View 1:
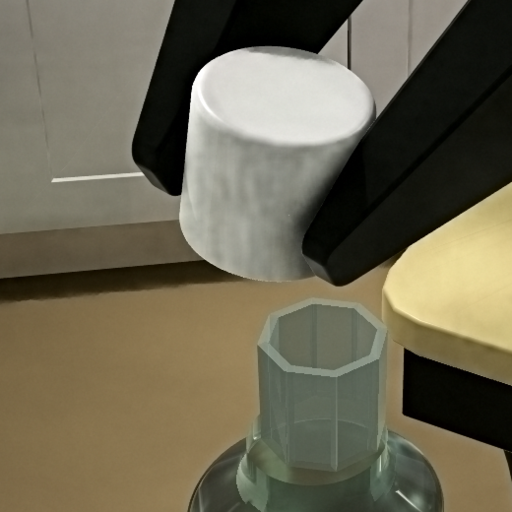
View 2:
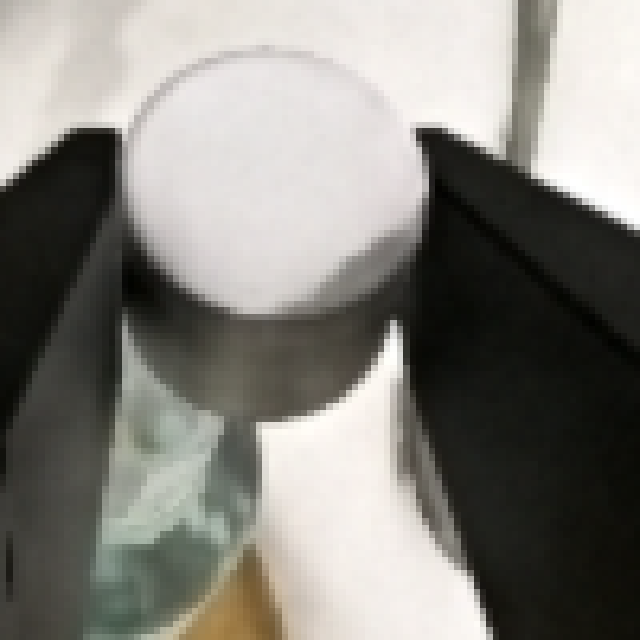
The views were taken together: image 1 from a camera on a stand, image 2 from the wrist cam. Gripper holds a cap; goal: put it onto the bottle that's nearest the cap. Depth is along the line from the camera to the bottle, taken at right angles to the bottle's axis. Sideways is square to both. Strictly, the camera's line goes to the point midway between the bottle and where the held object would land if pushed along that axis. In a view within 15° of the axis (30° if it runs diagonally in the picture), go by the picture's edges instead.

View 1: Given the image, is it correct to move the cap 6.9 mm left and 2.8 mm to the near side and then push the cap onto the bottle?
No. That move goes the wrong way. Tilt the cap's top 7.3° left and 5.9° to the far side, pivoting on its leading end. Shift the cap 6.9 mm right and 2.8 mm to the near side. Then push it straight on.
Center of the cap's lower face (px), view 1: [269, 225]
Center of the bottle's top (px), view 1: [323, 335]
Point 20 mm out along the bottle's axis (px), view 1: [322, 215]
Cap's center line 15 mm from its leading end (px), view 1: [281, 133]
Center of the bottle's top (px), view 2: [145, 377]
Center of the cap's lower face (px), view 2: [256, 291]
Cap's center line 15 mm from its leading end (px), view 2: [267, 210]
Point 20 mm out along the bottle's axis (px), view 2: [181, 293]
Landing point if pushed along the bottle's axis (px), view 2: [218, 361]
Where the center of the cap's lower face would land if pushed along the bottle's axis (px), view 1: [272, 325]
